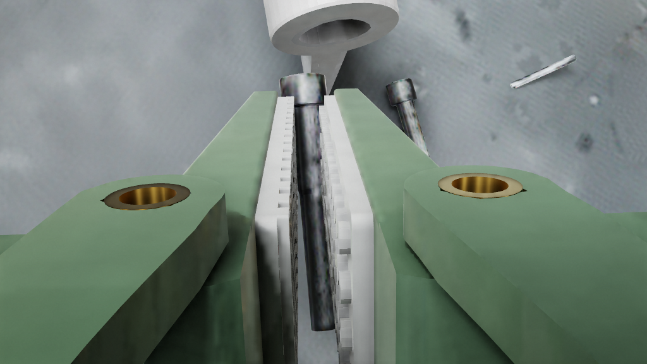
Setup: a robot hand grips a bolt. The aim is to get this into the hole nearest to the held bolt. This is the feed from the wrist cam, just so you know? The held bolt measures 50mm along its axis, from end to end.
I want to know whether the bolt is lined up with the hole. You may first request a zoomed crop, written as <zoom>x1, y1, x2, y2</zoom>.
<zoom>190, 10, 480, 300</zoom>
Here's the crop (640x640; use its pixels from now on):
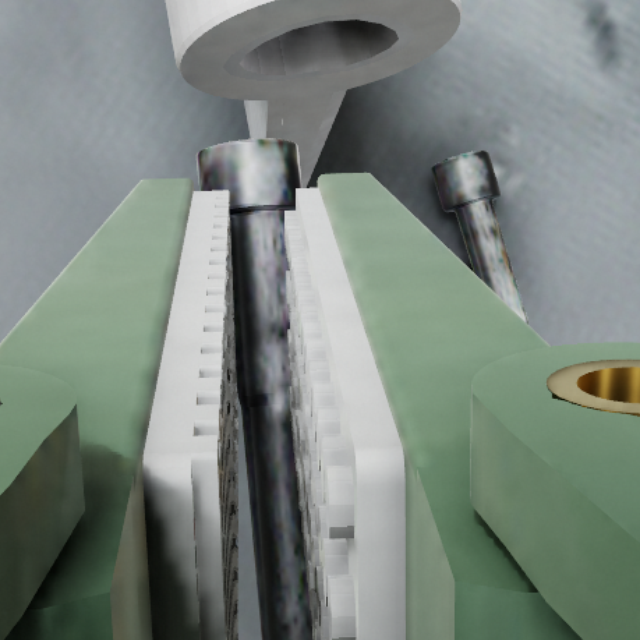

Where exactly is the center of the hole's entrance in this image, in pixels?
(320, 47)

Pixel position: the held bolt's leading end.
(247, 145)

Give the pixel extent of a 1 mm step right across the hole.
11.0

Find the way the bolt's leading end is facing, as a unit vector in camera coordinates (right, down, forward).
[-0.10, -0.99, 0.06]

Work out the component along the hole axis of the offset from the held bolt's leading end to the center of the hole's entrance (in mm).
7.9

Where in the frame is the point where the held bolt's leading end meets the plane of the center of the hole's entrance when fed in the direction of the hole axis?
(232, 62)

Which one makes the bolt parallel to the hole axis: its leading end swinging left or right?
Left

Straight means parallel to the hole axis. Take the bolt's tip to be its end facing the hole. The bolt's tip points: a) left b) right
b

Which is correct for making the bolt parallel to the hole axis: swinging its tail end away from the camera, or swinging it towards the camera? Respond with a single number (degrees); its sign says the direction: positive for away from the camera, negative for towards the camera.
-4

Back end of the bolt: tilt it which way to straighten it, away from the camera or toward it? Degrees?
Toward the camera, 4°

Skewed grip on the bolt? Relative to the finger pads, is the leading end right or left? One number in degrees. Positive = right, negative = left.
-3
